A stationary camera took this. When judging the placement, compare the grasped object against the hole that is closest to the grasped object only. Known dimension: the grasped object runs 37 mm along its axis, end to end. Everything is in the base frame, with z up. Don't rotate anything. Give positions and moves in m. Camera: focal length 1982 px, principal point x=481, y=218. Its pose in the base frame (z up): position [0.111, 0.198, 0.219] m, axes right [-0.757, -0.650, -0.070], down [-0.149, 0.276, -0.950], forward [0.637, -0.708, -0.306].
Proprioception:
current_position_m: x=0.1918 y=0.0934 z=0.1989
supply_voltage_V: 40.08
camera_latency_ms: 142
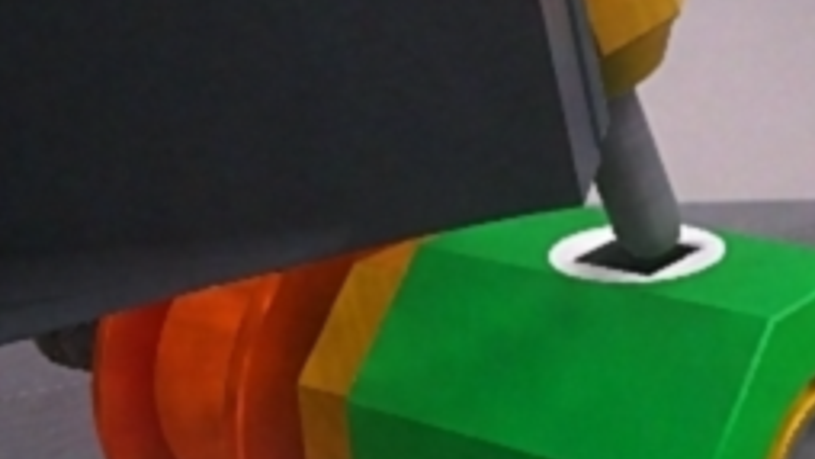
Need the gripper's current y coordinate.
0.0934 m
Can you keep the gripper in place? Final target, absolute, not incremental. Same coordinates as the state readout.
x=0.1918 y=0.0934 z=0.1989
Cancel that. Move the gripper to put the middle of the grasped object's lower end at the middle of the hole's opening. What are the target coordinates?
x=0.1954 y=0.0910 z=0.1973
